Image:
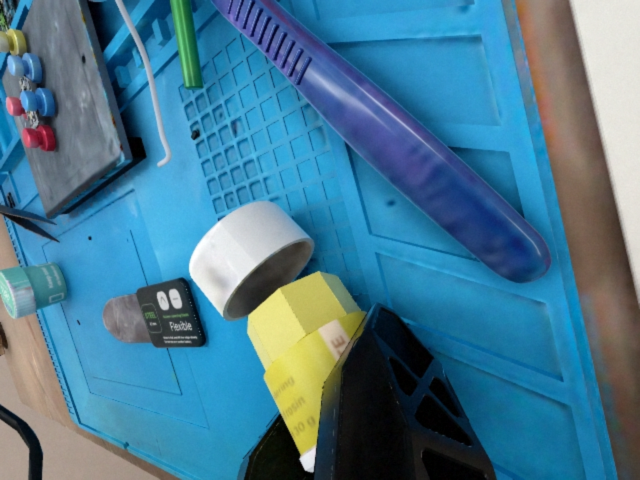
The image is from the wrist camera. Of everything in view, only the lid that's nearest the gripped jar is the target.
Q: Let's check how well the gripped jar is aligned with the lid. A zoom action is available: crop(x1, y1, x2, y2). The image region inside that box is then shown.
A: crop(210, 230, 400, 420)
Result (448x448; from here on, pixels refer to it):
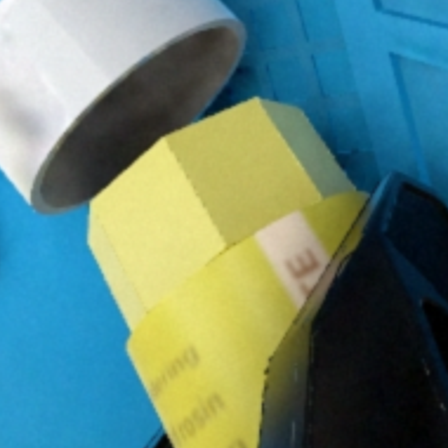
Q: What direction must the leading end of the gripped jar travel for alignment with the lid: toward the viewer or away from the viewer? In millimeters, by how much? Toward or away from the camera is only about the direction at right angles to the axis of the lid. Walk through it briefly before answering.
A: Leading end at (195, 174), lid at (146, 119)
Gap along the axis ≈ 9.6 mm
Pushed straight in, it lands at (146, 119)
Its miss has a component of 0.1 px away from the viewer
Scale that way ≈ 2.44 px/mm
Offset = 0.1 / 2.44 = 0.0 mm
Final answer: 0.0 mm
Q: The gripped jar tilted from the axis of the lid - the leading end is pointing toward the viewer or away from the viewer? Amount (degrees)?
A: Away, 7°
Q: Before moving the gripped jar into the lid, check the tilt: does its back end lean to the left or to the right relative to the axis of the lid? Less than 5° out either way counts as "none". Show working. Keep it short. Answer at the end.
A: Leading end at (195, 174)
20 mm back along its center line: (280, 319)
If it were straight, that would be at (307, 299)
The difference has a component of 33.1 px to the left
At about 8.91 px/mm, that's 33.1 / 8.91 = 3.7 mm
Its back end leans asin(3.7 / 20) = 11° that way, so its leading end points to the right
Final answer: Left
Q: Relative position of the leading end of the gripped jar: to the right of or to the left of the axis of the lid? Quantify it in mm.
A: 0.0 mm
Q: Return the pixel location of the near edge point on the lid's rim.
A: (115, 84)
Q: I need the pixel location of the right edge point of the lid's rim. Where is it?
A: (238, 35)
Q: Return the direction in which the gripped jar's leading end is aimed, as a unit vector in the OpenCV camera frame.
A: [-0.51, -0.74, 0.44]
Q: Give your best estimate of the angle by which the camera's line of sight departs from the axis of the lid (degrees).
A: 72°
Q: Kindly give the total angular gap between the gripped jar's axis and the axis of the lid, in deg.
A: 13°
